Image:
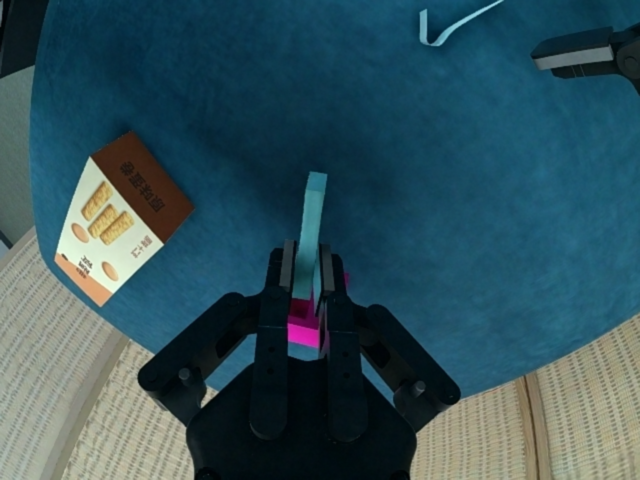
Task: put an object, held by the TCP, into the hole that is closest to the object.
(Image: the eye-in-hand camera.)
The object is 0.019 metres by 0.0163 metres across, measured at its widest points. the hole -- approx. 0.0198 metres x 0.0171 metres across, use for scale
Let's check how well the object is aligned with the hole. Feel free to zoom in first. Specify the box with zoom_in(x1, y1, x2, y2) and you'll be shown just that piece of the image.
zoom_in(220, 190, 410, 380)
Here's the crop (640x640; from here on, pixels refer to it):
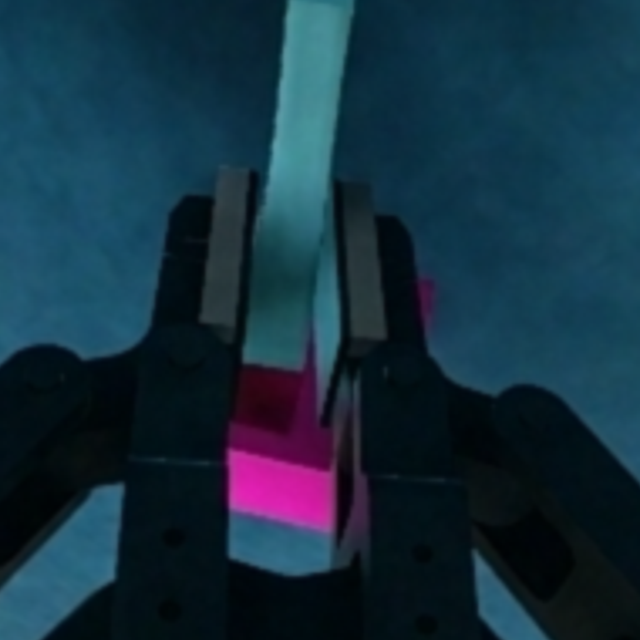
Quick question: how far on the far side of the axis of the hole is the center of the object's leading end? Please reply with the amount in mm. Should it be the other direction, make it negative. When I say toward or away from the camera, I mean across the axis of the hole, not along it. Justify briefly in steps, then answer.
Leading end at (266, 326), hole at (260, 391)
Gap along the axis ≈ 32.4 mm
Pushed straight in, it lands at (254, 423)
Its miss has a component of 32.5 px towards the camera
Scale that way ≈ 3.71 px/mm
Offset = 32.5 / 3.71 = 8.8 mm
So: -8.8
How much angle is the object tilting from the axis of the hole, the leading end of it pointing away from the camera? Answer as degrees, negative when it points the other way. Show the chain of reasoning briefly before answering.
Leading end at (266, 326)
50 mm back along its center line: (294, 115)
If it were straight, that would be at (291, 117)
The difference has a component of 2.6 px away from the camera
At about 3.9 px/mm, that's 2.6 / 3.9 = 0.7 mm
Its rear end leans asin(0.7 / 50) = 1° that way, so its leading end points towards the camera
So: -1
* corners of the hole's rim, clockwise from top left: (233, 348), (307, 365), (288, 435), (210, 417)
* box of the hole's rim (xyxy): [210, 348, 307, 435]
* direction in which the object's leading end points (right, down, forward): [-0.14, 0.76, 0.63]
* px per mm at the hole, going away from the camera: 3.6
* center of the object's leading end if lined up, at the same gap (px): (271, 293)
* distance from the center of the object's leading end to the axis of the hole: 8.8 mm
